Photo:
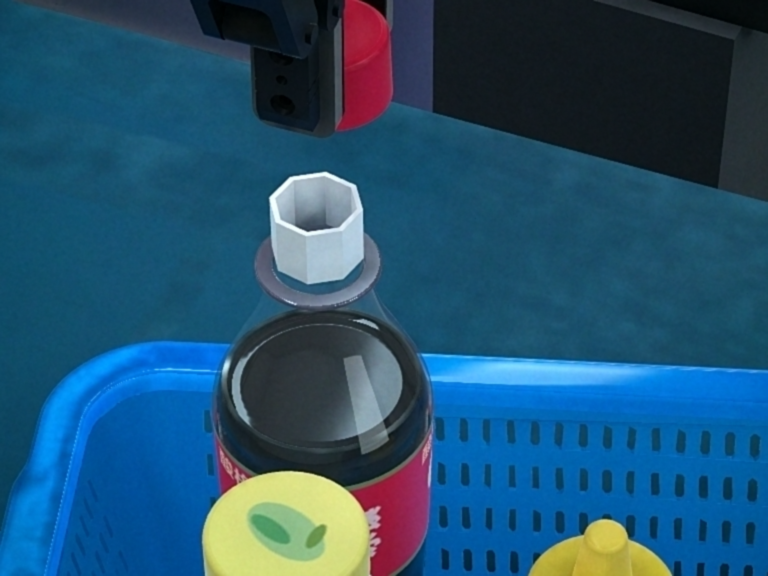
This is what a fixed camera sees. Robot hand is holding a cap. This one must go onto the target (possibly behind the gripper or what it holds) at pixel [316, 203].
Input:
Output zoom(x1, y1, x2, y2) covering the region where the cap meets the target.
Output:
zoom(200, 10, 460, 270)
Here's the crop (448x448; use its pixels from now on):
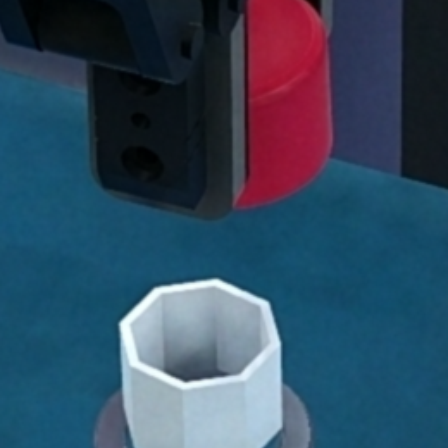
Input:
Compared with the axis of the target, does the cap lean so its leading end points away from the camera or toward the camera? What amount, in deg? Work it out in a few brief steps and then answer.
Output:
Leading end at (230, 142)
10 mm back along its center line: (226, 89)
If it were straight, that would be at (229, 90)
The difference has a component of 0.6 px away from the camera
At about 4.39 px/mm, that's 0.6 / 4.39 = 0.1 mm
Its rear end leans asin(0.1 / 10) = 1° that way, so its leading end points toward the camera
Answer: toward, 1 deg
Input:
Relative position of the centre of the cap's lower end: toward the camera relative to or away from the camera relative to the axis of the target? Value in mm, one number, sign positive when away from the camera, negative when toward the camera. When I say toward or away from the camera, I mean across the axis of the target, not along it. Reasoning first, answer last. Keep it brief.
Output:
Leading end at (230, 142), target at (199, 333)
Gap along the axis ≈ 32.4 mm
Pushed straight on, it lands at (234, 303)
Its miss has a component of 28.9 px away from the camera
Scale that way ≈ 4.45 px/mm
Offset = 28.9 / 4.45 = 6.5 mm
Answer: 6.5
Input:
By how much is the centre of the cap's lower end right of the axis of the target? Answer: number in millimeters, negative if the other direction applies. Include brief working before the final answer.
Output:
Leading end at (230, 142), target at (199, 333)
Gap along the axis ≈ 32.4 mm
Pushed straight on, it lands at (234, 303)
Its miss has a component of 35.5 px right
Scale that way ≈ 6.56 px/mm
Offset = 35.5 / 6.56 = 5.4 mm
Answer: 5.4
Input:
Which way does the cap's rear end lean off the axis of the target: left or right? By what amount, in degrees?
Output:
left, 2 deg
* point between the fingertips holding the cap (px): (213, 83)
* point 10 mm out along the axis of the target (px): (198, 284)
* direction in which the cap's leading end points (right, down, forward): [0.04, 0.72, 0.69]
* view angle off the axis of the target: 47 deg
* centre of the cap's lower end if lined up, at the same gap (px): (194, 172)
